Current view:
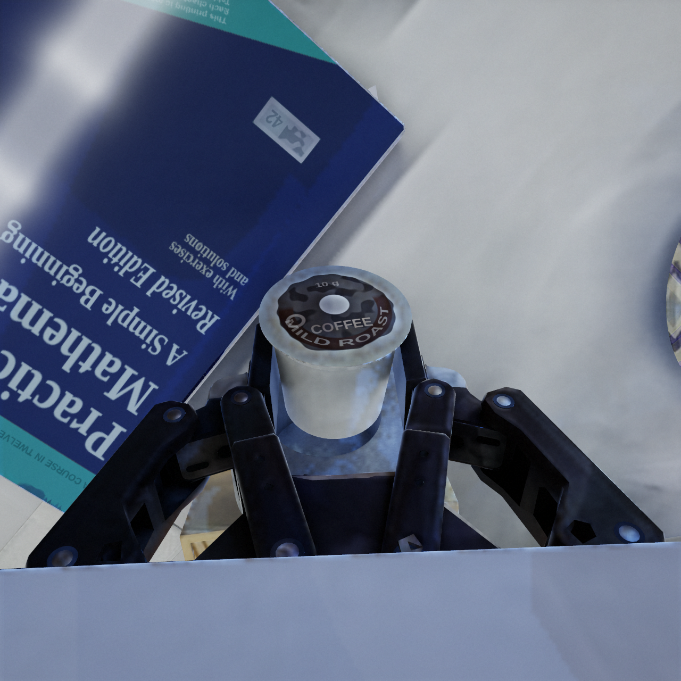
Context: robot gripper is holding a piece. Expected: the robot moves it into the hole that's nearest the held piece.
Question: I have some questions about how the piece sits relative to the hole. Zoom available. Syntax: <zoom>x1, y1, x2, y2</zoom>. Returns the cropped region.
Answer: <zoom>190, 250, 470, 530</zoom>
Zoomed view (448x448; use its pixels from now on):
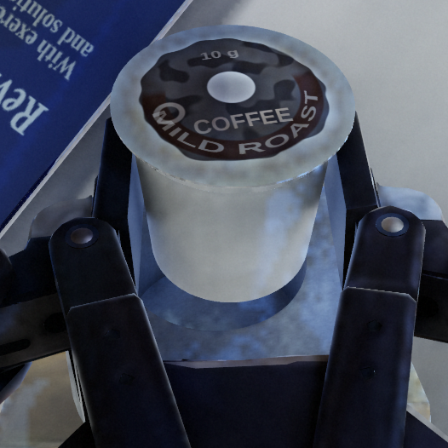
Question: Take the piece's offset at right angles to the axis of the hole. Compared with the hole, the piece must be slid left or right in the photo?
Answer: Left
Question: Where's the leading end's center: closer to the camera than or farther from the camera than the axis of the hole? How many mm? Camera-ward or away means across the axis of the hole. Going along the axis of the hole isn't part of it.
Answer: closer, 7.8 mm
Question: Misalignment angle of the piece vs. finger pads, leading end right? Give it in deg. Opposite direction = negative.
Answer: -2
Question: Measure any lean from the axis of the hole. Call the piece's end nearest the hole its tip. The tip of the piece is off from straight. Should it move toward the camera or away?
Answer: toward
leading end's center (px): (229, 241)
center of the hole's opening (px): (215, 257)
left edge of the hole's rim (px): (122, 256)
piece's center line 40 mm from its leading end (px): (232, 117)
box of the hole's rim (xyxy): [123, 194, 306, 330]
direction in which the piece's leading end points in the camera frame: [-0.02, 0.72, 0.69]
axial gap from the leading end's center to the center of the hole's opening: 14.1 mm
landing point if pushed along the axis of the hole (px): (229, 280)
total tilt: 3°
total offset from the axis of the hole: 8.6 mm
